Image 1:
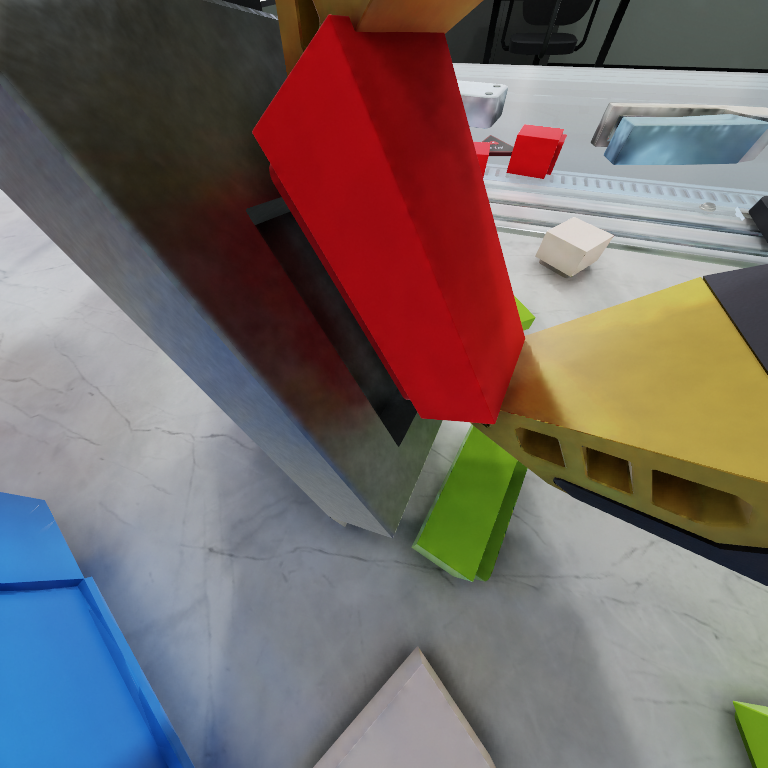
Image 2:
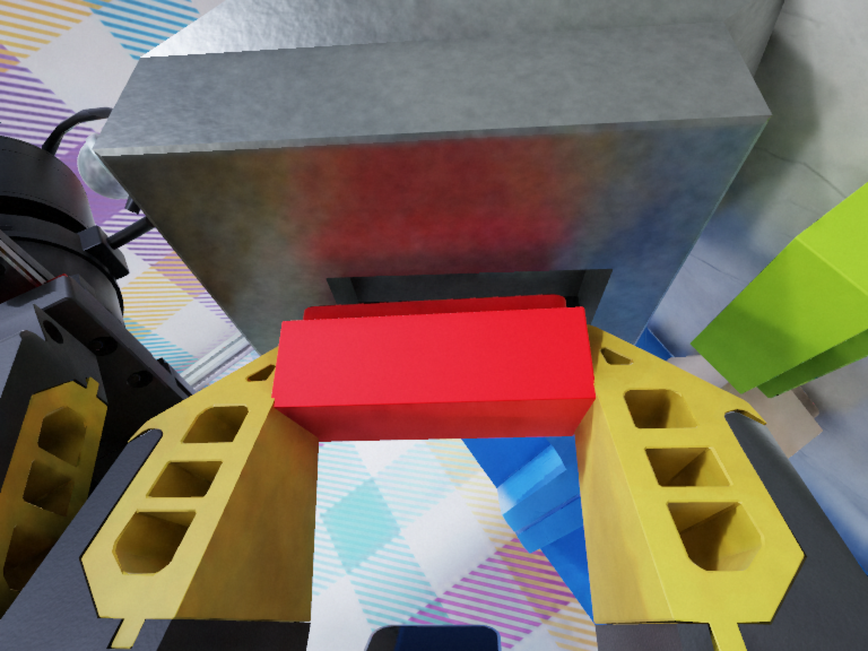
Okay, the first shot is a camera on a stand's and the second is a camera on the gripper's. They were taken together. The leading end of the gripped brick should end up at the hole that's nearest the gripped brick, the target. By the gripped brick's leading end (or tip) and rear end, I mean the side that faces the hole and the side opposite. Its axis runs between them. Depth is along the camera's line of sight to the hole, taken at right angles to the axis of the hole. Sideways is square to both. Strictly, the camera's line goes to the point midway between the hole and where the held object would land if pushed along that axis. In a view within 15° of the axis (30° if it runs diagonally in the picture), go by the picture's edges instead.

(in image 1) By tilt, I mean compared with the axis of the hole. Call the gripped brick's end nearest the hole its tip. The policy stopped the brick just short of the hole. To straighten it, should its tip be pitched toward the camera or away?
Its tip should be pitched toward the camera.
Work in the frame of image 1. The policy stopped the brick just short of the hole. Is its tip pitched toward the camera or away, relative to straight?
Its tip is pitched away from the camera.
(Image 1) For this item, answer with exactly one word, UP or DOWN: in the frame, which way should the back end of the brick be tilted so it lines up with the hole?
UP
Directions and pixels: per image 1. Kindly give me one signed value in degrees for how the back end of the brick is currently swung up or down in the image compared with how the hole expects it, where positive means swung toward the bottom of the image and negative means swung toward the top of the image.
+2°
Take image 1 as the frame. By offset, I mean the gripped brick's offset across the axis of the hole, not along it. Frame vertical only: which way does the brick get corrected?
Toward the bottom
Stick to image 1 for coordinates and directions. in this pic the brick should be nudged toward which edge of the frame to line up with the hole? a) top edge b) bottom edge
b
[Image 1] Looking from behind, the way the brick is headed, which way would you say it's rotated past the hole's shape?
Counterclockwise.
